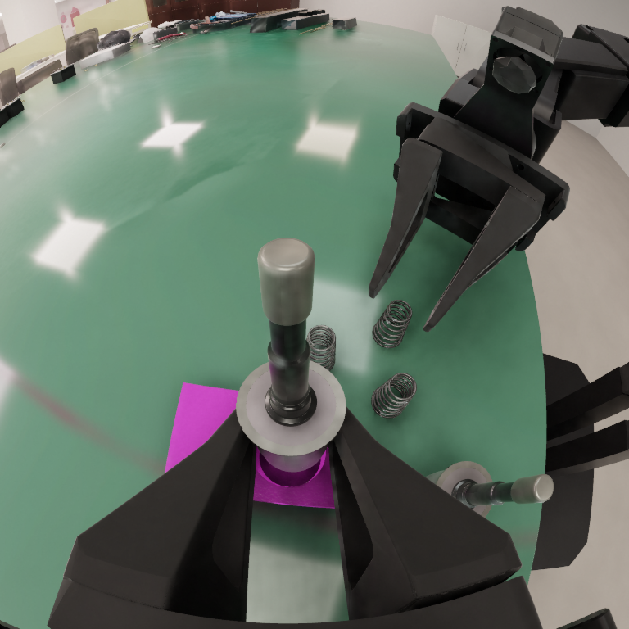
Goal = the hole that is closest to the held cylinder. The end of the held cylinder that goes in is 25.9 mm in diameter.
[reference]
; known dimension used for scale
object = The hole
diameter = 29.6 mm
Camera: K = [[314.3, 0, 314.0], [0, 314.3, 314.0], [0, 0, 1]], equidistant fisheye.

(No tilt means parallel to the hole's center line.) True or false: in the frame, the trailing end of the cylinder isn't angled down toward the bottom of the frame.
True

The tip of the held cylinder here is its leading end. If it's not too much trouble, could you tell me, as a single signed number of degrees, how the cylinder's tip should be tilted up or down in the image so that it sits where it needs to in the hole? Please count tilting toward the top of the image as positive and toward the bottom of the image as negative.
+11°

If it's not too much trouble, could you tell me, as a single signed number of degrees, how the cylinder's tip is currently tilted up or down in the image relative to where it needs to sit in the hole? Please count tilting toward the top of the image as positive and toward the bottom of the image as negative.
-11°

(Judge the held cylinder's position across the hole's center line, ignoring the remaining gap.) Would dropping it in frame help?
Yes

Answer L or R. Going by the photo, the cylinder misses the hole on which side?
R

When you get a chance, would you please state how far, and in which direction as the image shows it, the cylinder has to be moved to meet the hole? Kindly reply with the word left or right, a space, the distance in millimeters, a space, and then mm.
left 2 mm
